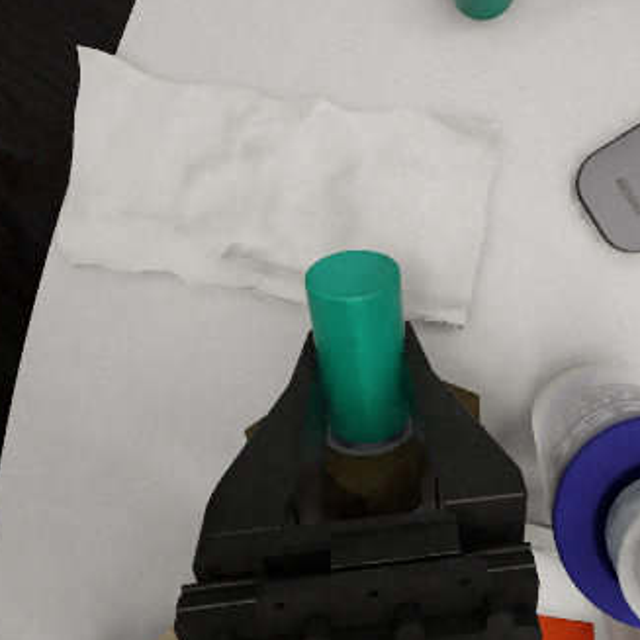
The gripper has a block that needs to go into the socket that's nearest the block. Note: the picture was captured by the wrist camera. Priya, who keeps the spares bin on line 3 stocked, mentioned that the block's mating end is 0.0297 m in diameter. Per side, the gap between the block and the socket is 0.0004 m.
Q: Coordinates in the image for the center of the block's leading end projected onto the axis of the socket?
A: (368, 414)

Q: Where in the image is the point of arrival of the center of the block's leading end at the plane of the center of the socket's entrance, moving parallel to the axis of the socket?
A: (370, 422)

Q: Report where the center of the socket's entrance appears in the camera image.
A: (370, 421)

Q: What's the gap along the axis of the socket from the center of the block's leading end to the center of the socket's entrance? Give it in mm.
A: 3.7 mm

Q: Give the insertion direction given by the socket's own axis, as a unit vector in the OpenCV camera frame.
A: [0.06, 0.87, 0.48]

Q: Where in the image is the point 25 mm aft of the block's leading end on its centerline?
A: (362, 360)

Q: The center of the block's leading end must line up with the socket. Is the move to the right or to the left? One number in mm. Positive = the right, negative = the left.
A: -0.1

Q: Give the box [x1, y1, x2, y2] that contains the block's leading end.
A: [327, 387, 410, 444]

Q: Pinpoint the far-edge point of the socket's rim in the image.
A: (366, 397)

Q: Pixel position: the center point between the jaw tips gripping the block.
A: (364, 338)

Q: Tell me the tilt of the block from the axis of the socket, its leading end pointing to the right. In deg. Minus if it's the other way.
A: -1

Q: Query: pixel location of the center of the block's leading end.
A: (369, 414)

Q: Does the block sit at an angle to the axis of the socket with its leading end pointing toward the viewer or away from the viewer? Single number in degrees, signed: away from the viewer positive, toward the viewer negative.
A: 5

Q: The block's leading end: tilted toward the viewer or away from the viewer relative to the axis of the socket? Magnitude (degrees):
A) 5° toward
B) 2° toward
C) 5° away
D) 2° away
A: C

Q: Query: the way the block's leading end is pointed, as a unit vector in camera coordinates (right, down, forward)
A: [0.03, 0.83, 0.56]

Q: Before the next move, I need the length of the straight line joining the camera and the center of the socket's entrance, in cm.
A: 23.5 cm

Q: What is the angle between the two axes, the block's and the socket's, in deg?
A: 5
